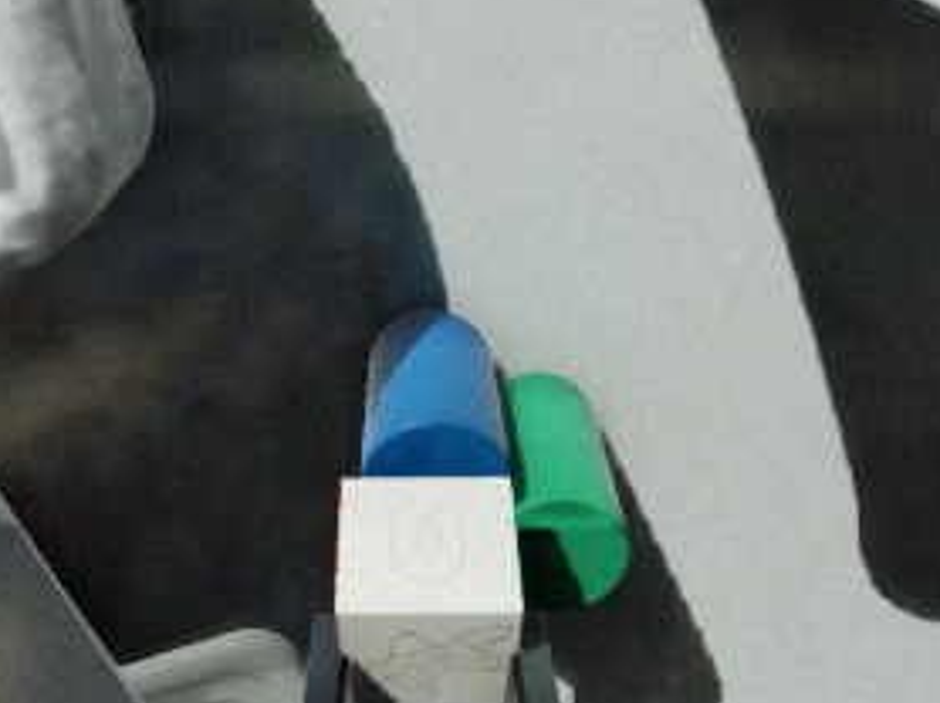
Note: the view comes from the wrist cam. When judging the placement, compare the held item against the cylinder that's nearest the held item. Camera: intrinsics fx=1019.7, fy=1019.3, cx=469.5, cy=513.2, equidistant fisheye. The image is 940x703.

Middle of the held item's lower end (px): (426, 530)
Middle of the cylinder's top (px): (436, 489)
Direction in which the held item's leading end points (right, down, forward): [-0.04, -0.75, 0.67]
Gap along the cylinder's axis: 8 mm
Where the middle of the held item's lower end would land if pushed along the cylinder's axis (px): (426, 508)
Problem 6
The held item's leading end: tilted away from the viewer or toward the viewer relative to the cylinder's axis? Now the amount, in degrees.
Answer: Toward, 16.0°
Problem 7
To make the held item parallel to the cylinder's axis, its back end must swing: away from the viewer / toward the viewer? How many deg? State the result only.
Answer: Toward, 16.0°
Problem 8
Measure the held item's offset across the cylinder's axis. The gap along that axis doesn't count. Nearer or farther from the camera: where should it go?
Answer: nearer
